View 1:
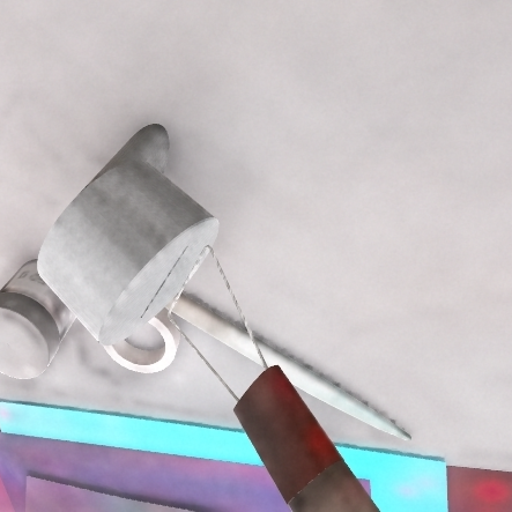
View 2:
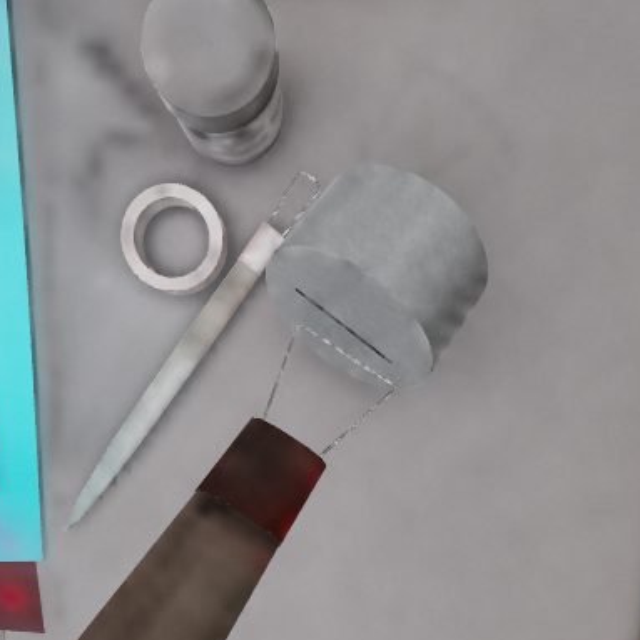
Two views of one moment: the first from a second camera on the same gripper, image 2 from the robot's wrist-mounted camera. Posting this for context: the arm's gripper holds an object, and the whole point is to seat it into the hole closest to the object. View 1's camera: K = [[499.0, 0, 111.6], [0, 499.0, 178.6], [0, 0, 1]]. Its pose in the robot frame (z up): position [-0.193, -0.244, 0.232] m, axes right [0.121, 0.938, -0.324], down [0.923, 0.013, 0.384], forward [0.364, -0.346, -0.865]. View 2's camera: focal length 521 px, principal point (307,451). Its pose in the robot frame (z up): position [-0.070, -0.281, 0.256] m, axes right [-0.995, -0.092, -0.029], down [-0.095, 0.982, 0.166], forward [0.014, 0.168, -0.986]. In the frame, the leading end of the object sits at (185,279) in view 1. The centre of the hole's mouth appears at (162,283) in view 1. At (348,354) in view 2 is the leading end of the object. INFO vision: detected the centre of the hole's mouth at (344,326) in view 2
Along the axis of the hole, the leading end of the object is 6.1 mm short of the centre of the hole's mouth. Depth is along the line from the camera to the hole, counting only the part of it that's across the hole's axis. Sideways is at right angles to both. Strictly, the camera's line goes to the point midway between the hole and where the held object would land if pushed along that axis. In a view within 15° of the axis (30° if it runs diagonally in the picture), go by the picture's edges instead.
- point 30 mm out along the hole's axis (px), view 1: (219,338)
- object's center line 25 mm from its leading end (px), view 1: (218,331)
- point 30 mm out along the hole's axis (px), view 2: (296,390)
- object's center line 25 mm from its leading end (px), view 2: (319,397)
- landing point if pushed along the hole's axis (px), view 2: (357,341)
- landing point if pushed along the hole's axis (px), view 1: (174,269)

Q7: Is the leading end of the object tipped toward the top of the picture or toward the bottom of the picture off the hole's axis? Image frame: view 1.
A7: up

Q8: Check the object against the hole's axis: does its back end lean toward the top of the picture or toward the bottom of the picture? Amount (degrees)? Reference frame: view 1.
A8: 13° down

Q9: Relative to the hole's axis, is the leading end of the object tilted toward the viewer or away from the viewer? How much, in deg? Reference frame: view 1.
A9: 19° away

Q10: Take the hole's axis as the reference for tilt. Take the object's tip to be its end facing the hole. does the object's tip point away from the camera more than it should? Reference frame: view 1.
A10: yes

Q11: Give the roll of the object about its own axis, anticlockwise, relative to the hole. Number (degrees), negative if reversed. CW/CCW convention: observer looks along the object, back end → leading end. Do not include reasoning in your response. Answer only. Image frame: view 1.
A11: 5

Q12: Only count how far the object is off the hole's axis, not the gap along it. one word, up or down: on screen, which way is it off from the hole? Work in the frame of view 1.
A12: up

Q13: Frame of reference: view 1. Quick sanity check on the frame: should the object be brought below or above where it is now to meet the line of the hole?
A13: Below

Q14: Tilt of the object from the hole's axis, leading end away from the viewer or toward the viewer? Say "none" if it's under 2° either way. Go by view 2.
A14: away

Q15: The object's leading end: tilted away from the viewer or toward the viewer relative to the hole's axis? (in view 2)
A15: away

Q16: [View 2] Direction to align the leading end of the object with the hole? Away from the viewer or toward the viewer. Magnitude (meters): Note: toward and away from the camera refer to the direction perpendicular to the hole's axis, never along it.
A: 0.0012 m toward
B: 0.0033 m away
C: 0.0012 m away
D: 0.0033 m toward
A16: D

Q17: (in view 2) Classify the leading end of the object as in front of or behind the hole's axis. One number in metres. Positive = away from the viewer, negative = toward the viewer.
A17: 0.0033
